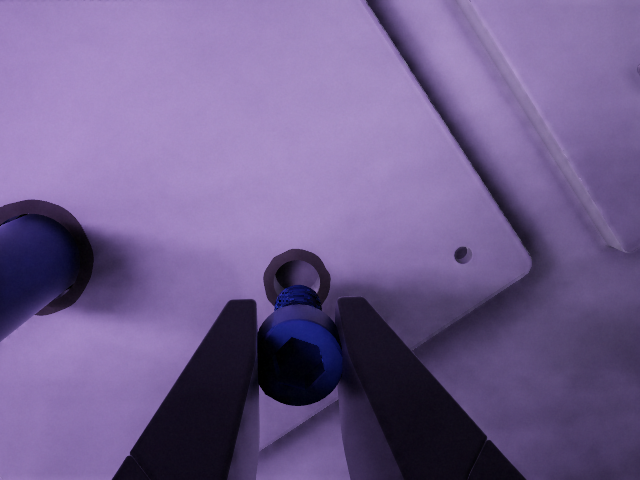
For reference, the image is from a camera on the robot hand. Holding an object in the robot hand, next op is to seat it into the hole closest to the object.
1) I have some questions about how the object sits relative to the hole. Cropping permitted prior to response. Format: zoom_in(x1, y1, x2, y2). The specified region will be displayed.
zoom_in(190, 220, 360, 390)
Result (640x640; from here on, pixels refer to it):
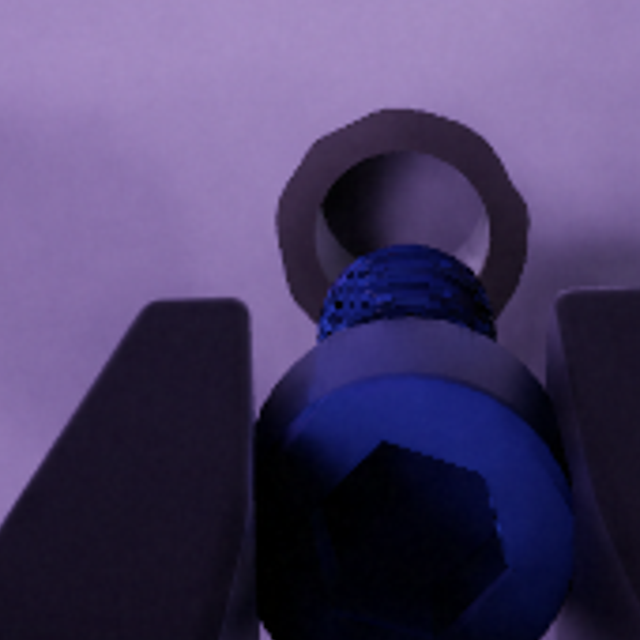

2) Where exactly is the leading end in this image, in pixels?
(406, 324)

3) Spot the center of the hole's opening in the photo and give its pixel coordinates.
(402, 236)

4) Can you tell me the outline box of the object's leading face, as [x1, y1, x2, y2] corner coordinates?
[319, 239, 494, 409]

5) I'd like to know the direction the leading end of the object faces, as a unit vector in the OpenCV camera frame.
[-0.03, -0.17, 0.98]

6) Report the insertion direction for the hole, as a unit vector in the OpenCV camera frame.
[-0.03, -0.18, 0.98]

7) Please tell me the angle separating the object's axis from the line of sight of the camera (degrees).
15

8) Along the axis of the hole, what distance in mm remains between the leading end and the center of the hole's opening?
Unclear from nearly end-on: roughly 2 to 17 mm. A side view would help.

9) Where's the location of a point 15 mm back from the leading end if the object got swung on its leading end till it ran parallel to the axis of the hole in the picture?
(407, 423)

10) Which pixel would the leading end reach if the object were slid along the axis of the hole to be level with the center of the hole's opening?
(406, 268)

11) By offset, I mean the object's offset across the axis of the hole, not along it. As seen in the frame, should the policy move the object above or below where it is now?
Above

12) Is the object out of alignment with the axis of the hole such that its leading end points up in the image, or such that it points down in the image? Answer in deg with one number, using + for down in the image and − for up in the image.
1
